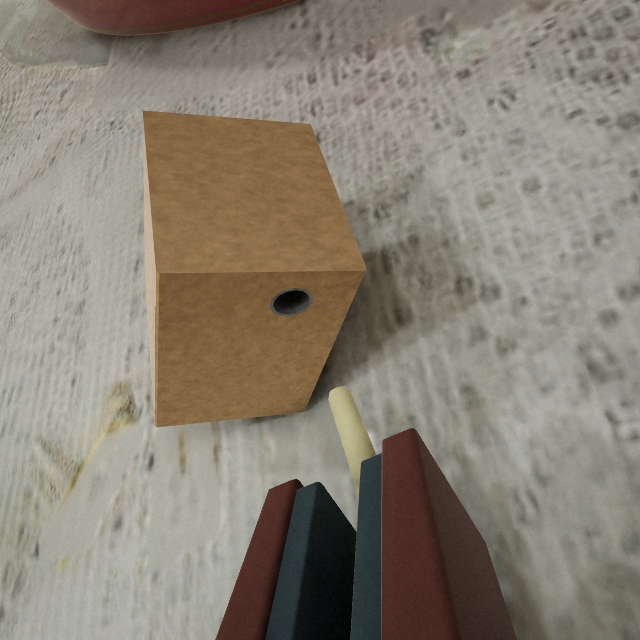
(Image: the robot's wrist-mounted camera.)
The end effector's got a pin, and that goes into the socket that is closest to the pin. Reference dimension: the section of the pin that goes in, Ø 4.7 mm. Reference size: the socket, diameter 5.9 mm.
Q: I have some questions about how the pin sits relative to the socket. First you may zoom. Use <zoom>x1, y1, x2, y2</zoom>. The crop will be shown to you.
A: <zoom>160, 220, 430, 490</zoom>
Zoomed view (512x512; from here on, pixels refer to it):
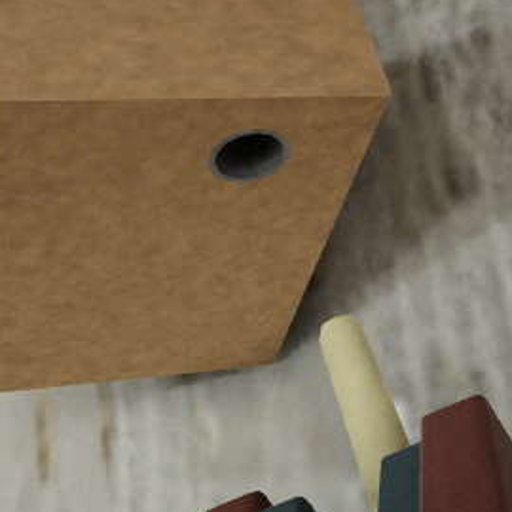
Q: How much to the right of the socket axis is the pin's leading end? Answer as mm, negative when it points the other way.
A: +3.1
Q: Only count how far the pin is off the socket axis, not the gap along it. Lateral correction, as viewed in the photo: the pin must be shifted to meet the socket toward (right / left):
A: Left
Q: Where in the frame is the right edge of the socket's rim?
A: (284, 146)
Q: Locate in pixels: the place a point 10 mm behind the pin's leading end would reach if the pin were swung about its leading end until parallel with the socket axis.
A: (372, 443)
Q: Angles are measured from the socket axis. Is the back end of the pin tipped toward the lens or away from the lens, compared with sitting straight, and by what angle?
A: Away from the lens, 13°
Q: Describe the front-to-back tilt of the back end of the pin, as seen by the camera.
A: Leaning away from the camera
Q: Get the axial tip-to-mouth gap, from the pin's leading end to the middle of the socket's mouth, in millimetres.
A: 15.6
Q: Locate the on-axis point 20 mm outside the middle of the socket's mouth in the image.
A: (306, 370)
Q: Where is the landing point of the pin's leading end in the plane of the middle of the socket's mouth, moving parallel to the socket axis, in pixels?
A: (289, 163)
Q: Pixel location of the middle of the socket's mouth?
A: (249, 156)
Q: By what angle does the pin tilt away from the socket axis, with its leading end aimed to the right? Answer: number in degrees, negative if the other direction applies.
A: -4
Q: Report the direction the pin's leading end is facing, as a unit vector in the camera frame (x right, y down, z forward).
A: [-0.32, -0.87, 0.37]
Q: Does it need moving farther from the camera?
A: No.
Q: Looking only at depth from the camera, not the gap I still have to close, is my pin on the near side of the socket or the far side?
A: It's on the far side.
